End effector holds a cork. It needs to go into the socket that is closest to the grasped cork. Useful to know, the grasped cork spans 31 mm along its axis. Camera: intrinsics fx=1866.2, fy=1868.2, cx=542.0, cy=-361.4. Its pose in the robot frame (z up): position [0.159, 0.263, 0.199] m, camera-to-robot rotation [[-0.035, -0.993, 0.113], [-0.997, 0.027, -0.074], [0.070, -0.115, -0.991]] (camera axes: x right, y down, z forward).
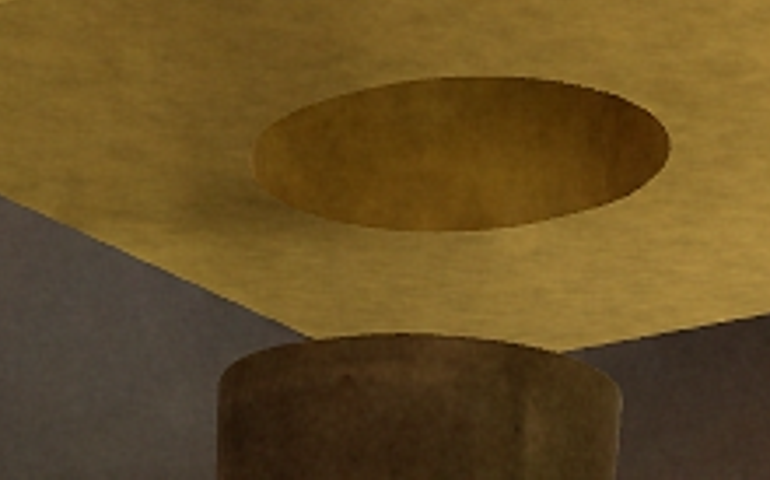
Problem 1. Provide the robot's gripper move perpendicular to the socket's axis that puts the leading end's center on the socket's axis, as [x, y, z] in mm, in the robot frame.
[-0.4, -2.3, -0.7]

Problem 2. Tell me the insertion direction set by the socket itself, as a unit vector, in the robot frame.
[0.87, -0.02, -0.50]

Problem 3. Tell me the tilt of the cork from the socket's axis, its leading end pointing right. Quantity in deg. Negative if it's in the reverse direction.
4

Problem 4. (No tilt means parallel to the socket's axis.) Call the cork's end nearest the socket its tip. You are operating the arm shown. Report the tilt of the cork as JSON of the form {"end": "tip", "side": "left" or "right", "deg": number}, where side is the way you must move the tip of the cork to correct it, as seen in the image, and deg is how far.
{"end": "tip", "side": "left", "deg": 4}

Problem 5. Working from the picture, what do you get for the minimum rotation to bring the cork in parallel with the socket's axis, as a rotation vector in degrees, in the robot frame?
[2, 0, 3]

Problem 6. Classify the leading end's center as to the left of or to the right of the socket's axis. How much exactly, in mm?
Left, 2 mm

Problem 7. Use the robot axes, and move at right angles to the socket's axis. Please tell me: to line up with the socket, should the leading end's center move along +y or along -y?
-y
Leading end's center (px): (421, 388)
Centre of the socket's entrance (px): (461, 161)
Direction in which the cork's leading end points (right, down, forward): [0.02, -0.81, 0.59]
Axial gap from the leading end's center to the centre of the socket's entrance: 12 mm
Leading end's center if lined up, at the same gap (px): (466, 390)
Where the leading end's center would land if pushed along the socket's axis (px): (419, 157)
